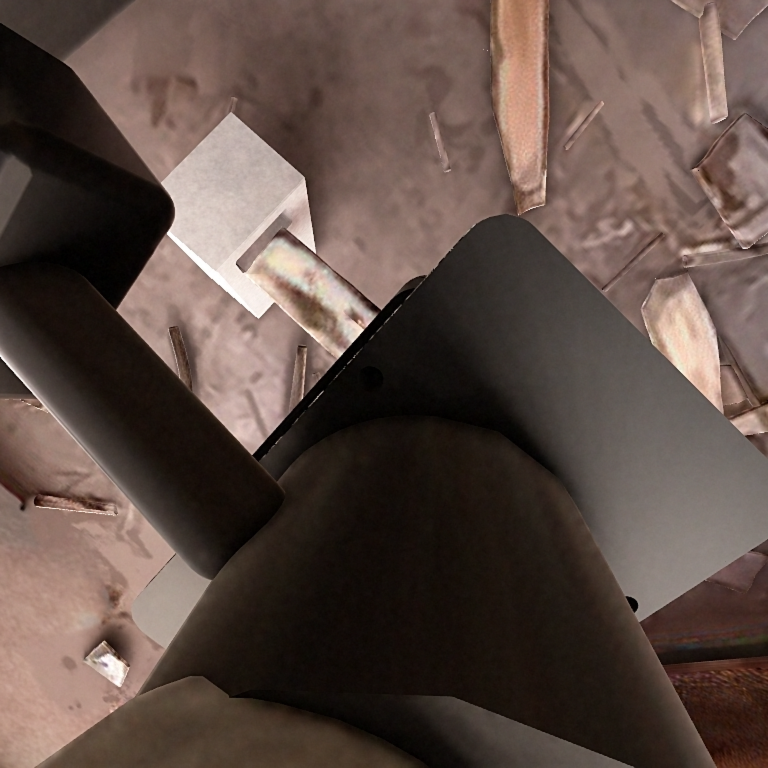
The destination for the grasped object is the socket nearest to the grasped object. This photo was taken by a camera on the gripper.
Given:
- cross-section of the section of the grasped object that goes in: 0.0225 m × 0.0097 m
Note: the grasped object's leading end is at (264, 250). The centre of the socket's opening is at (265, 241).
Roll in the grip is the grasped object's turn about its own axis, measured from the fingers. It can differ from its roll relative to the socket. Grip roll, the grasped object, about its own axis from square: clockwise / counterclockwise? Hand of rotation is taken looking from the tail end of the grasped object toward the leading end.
clockwise
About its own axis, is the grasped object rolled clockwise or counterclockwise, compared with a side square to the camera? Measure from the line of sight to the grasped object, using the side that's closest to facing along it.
clockwise
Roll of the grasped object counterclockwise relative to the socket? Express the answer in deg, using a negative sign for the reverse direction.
3.9
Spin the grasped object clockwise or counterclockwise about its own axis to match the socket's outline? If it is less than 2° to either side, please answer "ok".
clockwise
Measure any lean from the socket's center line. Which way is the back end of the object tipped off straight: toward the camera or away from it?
The back end is tipped away from the camera.
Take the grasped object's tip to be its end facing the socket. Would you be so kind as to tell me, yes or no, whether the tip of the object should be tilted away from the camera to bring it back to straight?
Yes
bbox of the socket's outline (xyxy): [234, 204, 293, 275]
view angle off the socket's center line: 70.4°
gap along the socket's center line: 1.9 mm
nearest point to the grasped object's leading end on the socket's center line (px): (269, 244)
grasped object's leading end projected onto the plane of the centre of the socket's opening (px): (260, 247)
